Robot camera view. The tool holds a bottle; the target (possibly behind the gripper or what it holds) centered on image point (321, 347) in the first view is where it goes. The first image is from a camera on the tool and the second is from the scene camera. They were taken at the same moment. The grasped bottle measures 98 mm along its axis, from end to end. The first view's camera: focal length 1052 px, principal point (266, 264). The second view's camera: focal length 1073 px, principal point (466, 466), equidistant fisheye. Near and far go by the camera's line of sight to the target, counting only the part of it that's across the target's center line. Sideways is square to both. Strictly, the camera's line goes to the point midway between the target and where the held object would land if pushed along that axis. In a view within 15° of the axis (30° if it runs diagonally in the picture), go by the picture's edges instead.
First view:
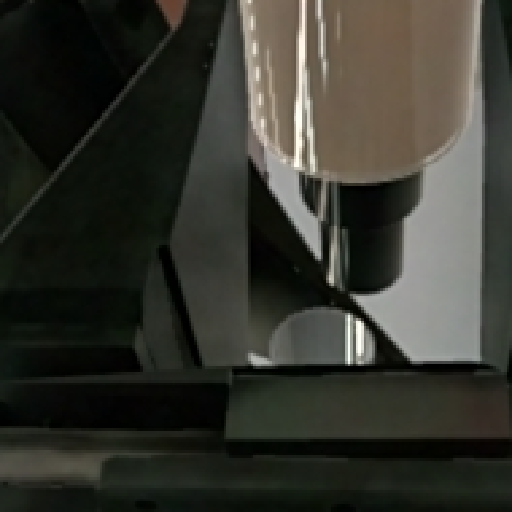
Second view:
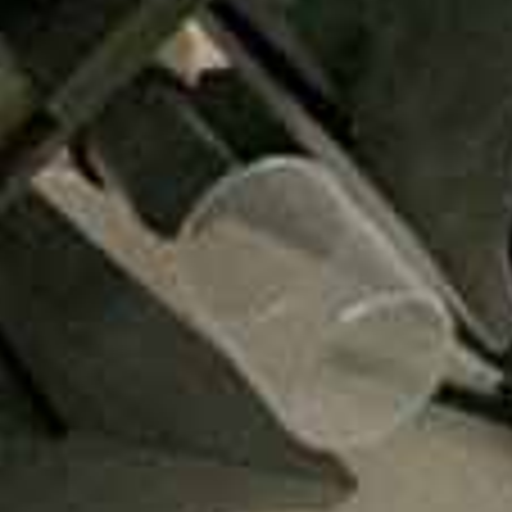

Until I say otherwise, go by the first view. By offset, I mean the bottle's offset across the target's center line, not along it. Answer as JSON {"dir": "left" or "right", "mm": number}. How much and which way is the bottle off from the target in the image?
{"dir": "right", "mm": 8.7}
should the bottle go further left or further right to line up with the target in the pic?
further left
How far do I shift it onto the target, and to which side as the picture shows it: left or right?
8.7 mm to the left
